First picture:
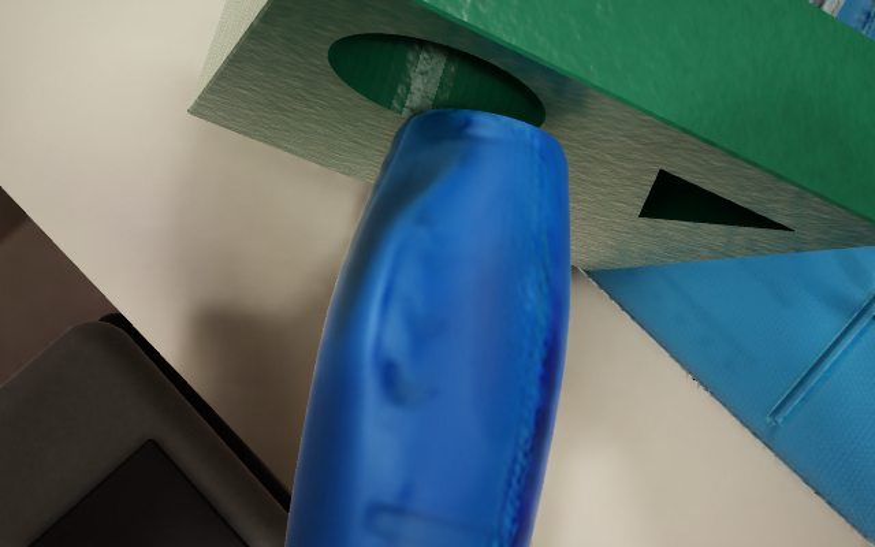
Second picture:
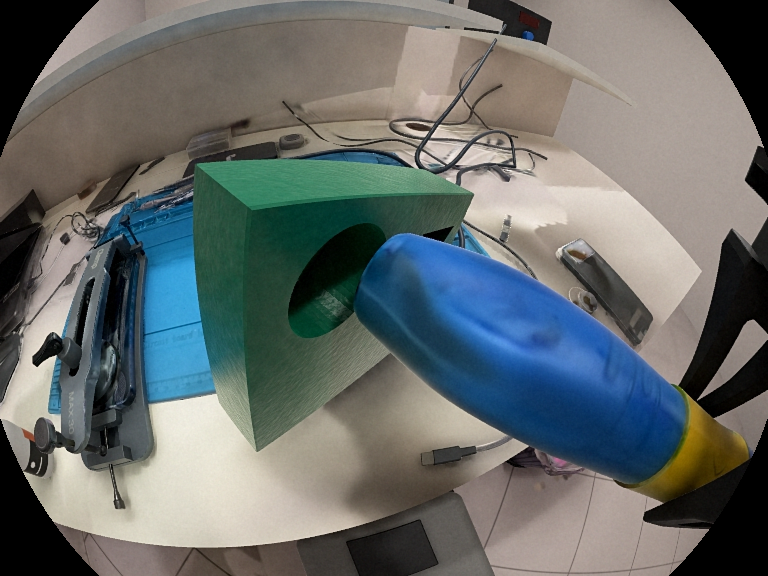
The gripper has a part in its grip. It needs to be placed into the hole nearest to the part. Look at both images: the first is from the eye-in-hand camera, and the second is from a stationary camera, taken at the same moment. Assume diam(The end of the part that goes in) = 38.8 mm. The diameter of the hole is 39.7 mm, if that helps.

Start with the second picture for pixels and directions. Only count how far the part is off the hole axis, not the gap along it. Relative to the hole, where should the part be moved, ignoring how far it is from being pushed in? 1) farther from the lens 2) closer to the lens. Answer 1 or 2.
2
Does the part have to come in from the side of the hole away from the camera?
Yes
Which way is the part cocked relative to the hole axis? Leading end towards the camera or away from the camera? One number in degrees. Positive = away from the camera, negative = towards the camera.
-3
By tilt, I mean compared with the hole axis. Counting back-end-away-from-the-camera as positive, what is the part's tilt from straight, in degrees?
3 degrees
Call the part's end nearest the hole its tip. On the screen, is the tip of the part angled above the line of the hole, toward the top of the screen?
No
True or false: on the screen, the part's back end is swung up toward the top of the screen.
True
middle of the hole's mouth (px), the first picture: [436, 89]
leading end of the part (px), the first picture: [484, 134]
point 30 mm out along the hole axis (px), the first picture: [387, 250]
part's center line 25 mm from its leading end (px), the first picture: [458, 272]
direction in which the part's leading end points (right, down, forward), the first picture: [0.19, -0.97, 0.17]
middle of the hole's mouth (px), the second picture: [342, 284]
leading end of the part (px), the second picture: [380, 274]
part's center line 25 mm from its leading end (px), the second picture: [452, 316]
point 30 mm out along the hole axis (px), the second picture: [425, 347]
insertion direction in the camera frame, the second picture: [-0.76, -0.54, 0.37]
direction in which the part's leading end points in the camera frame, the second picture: [-0.81, -0.49, 0.32]
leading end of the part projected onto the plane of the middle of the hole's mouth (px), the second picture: [366, 265]
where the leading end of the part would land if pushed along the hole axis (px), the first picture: [492, 105]
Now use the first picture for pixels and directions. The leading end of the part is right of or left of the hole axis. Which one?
right
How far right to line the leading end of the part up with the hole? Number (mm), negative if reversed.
-10.4
